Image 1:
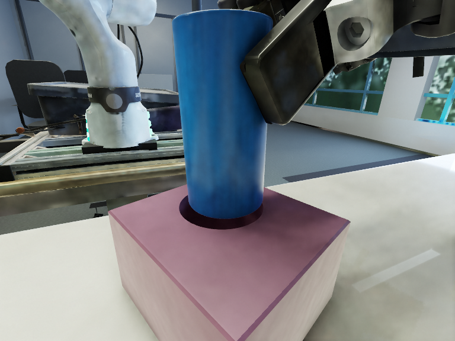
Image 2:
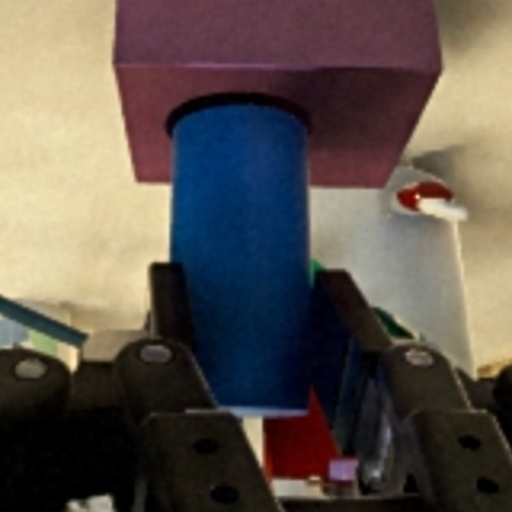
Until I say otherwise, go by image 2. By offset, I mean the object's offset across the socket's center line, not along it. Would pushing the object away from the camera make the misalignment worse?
No
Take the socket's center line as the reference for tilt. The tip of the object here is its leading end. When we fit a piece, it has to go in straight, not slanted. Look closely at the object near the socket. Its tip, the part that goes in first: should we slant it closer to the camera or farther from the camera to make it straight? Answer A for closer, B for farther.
B
